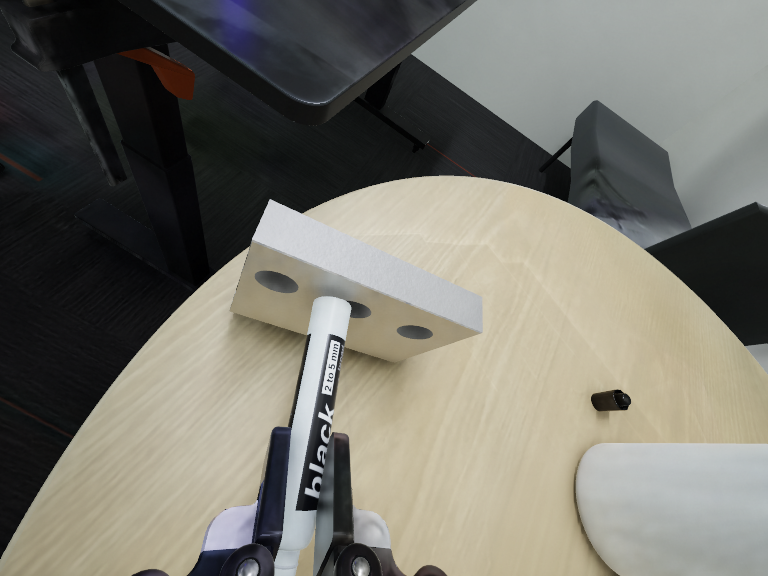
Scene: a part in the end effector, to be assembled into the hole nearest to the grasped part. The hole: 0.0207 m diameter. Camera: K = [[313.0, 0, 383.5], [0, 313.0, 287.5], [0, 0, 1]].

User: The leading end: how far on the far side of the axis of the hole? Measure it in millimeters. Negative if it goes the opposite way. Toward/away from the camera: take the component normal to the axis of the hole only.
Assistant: -9.5

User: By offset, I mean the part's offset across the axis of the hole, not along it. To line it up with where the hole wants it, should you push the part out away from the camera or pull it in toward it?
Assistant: Push out

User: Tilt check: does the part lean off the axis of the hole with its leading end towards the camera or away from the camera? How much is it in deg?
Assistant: 0 degrees
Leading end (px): (332, 304)
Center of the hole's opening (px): (351, 309)
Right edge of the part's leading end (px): (351, 307)
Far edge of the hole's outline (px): (349, 317)
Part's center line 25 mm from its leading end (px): (323, 354)
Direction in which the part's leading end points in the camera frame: [0.09, -0.88, 0.47]
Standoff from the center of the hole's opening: 3.7 mm
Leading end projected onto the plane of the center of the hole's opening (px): (334, 297)
